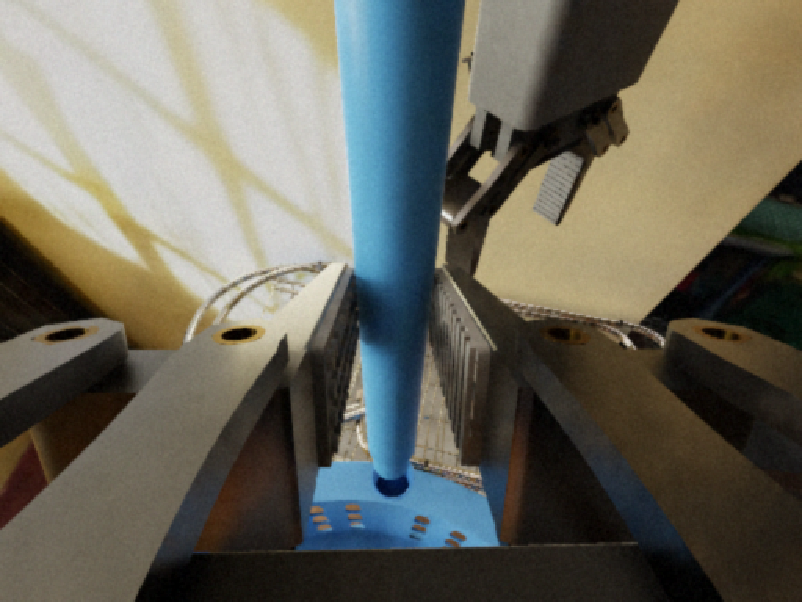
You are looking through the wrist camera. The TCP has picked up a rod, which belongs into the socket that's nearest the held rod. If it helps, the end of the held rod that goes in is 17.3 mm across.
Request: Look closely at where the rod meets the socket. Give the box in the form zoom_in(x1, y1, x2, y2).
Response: zoom_in(320, 350, 480, 510)
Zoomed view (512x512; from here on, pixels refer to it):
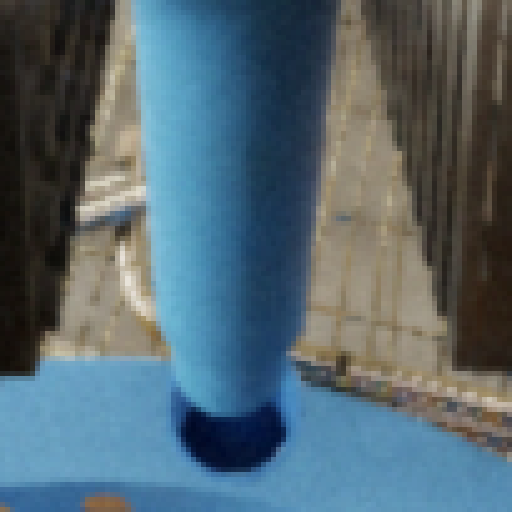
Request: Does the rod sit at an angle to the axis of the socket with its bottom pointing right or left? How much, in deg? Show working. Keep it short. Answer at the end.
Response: Bottom at (230, 359)
50 mm back along its center line: (233, 178)
If it were straight, that would be at (231, 242)
The difference has a component of 0.9 px right
At about 8.35 px/mm, that's 0.9 / 8.35 = 0.1 mm
Its top leans asin(0.1 / 50) = 0° that way
So: 0°
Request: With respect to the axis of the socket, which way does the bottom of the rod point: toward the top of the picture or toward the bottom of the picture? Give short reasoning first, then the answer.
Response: Bottom at (230, 359)
50 mm back along its center line: (233, 178)
If it were straight, that would be at (231, 242)
The difference has a component of 66.3 px toward the top of the picture
At about 8.15 px/mm, that's 66.3 / 8.15 = 8.1 mm
Its top leans asin(8.1 / 50) = 9° that way, so its bottom points toward the bottom of the picture
So: Down
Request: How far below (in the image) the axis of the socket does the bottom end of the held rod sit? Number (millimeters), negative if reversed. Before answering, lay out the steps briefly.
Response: Bottom at (230, 359), socket at (233, 405)
Gap along the axis ≈ 16.2 mm
Pushed straight in, it lands at (229, 387)
Its miss has a component of 18.0 px toward the top of the picture
Scale that way ≈ 6.68 px/mm
Offset = 18.0 / 6.68 = 2.7 mm
So: -2.7
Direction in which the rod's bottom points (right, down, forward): [-0.03, 0.73, 0.68]
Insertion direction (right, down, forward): [-0.02, 0.61, 0.79]
